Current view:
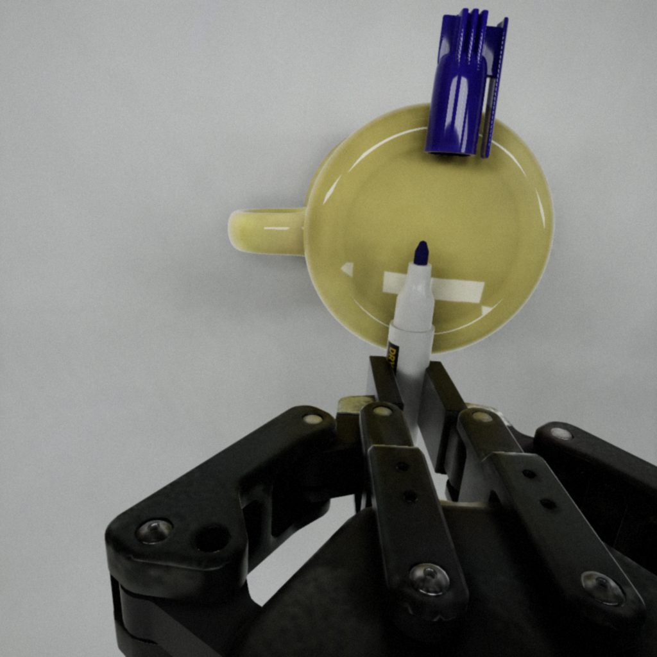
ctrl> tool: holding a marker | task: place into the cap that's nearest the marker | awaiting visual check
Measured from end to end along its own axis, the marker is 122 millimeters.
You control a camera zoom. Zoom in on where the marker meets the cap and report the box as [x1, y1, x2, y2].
[300, 100, 530, 330]
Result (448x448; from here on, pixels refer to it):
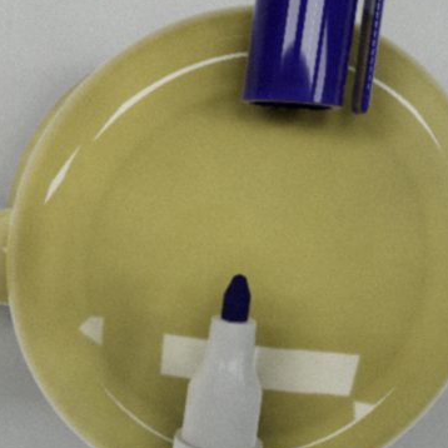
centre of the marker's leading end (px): [240, 273]
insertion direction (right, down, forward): [0.08, -0.95, -0.29]
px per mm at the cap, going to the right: 6.4
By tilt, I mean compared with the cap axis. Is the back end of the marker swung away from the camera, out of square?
Yes
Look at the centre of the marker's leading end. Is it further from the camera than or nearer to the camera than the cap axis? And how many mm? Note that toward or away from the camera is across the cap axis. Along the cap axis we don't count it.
Unclear from this view: somewhere between 9.0 mm nearer and 2.0 mm further. A closer look or another angle would help.
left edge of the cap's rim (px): [248, 102]
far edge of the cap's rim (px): [289, 108]
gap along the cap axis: 26.5 mm
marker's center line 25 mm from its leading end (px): [220, 419]
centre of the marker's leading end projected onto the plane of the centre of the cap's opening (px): [263, 100]
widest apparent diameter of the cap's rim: 84 px
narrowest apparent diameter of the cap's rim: 6 px
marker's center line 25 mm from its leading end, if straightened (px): [220, 421]
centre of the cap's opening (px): [290, 105]
